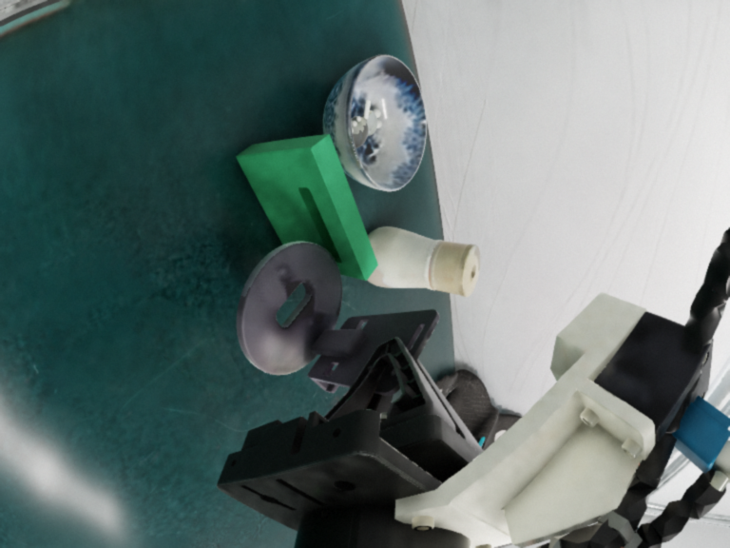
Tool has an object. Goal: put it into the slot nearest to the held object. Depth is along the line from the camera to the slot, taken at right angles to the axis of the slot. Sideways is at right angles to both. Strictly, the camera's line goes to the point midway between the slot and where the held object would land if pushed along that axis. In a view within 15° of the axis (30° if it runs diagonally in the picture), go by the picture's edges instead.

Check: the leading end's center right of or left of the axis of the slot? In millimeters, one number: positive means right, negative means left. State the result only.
+22.2
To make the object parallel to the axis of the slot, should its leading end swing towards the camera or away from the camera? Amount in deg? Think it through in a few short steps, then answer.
Leading end at [334, 263]
50 mm back along its center line: [290, 317]
If it were straight, that would be at [289, 316]
The difference has a component of 0.3 px away from the camera
At about 0.49 px/mm, that's 0.3 / 0.49 = 0.6 mm
Its tail end leans asin(0.6 / 50) = 1° that way, so its leading end points towards the camera
So: 1° away
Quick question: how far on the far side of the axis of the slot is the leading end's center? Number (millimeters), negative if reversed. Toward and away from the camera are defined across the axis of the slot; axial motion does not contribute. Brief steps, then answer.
Leading end at [334, 263], slot at [321, 227]
Gap along the axis ≈ 3.9 mm
Pushed straight in, it lands at [337, 259]
Its miss has a component of 12.9 px away from the camera
Scale that way ≈ 0.78 px/mm
Offset = 12.9 / 0.78 = 16.5 mm
So: +16.5
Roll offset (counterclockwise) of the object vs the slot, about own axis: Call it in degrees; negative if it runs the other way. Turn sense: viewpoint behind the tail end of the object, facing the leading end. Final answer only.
-1
